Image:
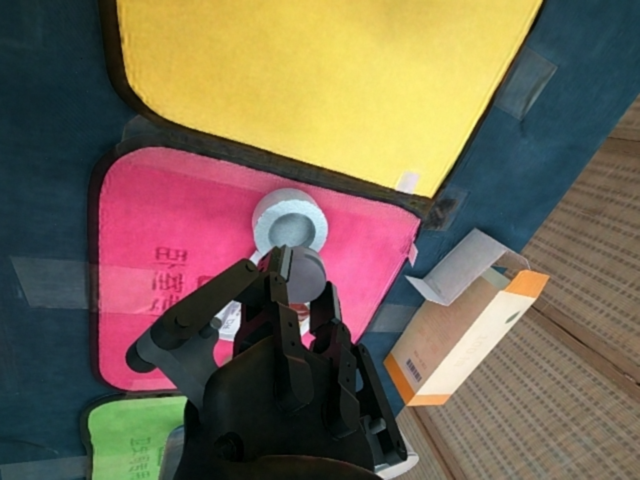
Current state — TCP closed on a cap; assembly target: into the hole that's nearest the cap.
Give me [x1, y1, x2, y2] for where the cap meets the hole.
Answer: [220, 180, 340, 300]
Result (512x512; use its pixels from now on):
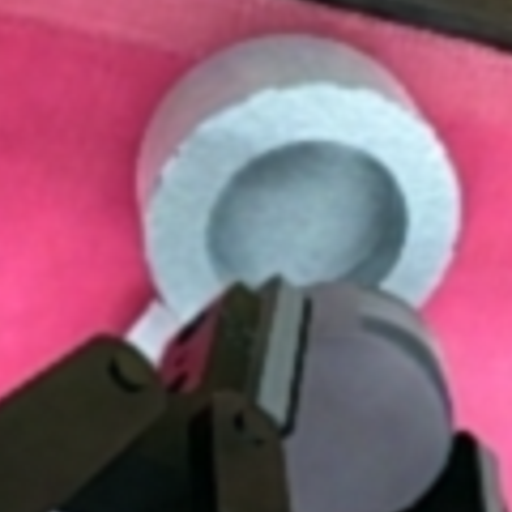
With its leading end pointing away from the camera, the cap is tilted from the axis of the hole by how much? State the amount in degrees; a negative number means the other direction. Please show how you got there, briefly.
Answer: Leading end at (335,377)
20 mm back along its center line: (340,438)
If it were straight, that would be at (360,446)
The difference has a component of 13.7 px toward the camera
At about 4.55 px/mm, that's 13.7 / 4.55 = 3.0 mm
Its rear end leans asin(3.0 / 20) = 9° that way, so its leading end points away from the camera
So: 9
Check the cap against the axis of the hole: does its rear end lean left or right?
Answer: left
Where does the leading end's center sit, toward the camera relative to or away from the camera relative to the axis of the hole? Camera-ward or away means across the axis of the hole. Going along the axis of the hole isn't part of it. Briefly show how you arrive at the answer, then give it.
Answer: Leading end at (335,377), hole at (309,233)
Gap along the axis ≈ 30.5 mm
Pushed straight in, it lands at (304,289)
Its miss has a component of 50.8 px away from the camera
Scale that way ≈ 4.21 px/mm
Offset = 50.8 / 4.21 = 12.1 mm
So: away
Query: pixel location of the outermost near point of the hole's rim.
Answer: (277,146)
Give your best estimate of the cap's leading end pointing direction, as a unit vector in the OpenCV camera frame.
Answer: [-0.11, -0.41, 0.91]
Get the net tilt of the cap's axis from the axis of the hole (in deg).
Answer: 12
